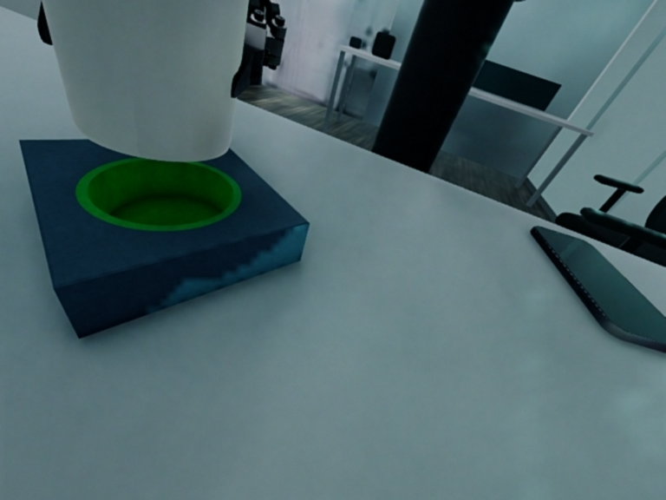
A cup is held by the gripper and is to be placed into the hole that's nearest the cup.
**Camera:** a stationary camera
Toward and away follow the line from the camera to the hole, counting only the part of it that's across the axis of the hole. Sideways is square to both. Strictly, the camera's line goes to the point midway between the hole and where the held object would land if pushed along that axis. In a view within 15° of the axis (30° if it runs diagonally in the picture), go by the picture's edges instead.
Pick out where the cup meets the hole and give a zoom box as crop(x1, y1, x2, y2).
crop(50, 0, 360, 310)
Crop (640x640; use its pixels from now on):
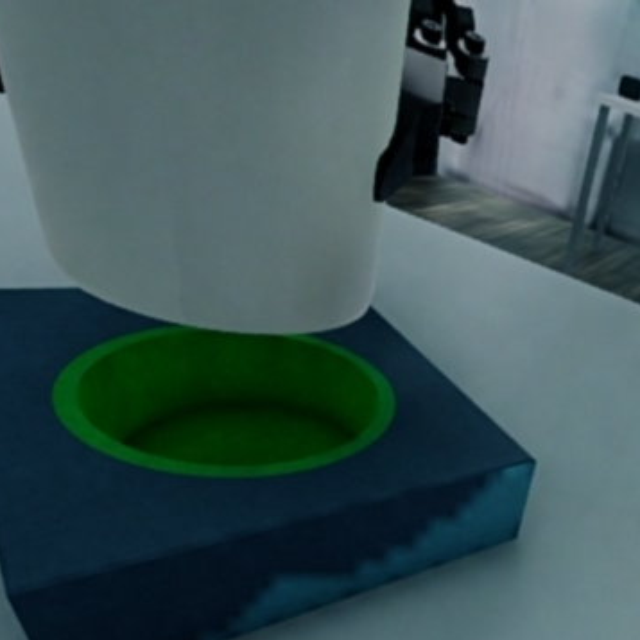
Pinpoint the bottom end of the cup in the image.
(229, 277)
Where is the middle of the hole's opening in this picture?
(243, 388)
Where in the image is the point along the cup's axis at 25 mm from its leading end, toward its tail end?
(224, 180)
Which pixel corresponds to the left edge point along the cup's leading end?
(54, 253)
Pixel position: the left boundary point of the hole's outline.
(76, 387)
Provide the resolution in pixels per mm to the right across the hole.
3.8
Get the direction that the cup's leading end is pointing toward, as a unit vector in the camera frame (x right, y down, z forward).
[-0.30, 0.76, 0.57]
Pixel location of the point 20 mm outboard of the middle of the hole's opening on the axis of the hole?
(236, 326)
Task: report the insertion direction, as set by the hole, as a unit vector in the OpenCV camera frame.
[-0.26, 0.75, 0.61]
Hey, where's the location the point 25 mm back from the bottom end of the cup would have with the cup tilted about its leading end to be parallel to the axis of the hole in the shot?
(218, 179)
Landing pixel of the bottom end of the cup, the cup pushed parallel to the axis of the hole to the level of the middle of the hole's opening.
(240, 376)
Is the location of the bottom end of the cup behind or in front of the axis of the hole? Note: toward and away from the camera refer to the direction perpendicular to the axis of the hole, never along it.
Behind
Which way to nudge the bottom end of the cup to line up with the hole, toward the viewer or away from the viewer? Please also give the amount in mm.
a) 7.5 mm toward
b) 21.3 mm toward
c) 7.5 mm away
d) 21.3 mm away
a
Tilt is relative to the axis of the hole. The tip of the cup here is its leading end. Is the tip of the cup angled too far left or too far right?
Too far left
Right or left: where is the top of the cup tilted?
right
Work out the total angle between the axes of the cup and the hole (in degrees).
3
